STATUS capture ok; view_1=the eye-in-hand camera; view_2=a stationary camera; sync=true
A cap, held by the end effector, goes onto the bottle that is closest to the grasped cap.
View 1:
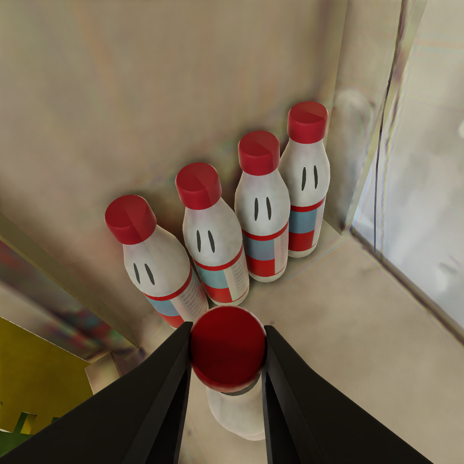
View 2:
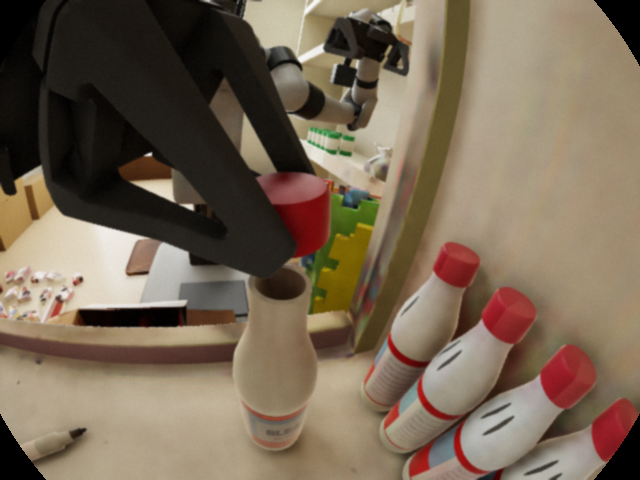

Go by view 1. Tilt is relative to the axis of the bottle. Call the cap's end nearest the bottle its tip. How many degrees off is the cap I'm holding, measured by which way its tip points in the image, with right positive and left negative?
-7.6°
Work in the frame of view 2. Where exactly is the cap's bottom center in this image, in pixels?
(286, 231)
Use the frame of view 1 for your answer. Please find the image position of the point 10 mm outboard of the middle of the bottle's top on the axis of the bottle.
(231, 359)
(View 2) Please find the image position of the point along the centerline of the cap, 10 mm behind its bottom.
(284, 200)
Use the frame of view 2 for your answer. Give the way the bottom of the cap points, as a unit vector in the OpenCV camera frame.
[-0.03, 0.82, 0.57]
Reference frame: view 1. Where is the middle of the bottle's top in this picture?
(234, 365)
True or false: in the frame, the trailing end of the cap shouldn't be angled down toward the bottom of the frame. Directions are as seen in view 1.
True
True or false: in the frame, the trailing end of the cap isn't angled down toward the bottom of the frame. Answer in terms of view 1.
False
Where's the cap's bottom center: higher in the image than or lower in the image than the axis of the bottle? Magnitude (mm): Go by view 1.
0.5 mm higher
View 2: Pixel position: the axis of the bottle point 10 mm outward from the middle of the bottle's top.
(282, 257)
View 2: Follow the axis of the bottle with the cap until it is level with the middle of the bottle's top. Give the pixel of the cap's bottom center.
(281, 282)
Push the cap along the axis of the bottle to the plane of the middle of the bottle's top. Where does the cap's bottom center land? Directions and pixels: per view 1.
(233, 364)
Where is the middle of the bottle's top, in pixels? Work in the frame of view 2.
(280, 282)
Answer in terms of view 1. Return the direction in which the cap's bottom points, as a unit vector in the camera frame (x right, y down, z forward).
[-0.02, 0.48, 0.87]
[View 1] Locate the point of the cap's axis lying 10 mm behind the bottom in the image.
(227, 346)
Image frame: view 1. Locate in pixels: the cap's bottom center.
(227, 351)
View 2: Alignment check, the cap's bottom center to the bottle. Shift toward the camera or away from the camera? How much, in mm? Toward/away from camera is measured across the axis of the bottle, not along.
0.0 mm
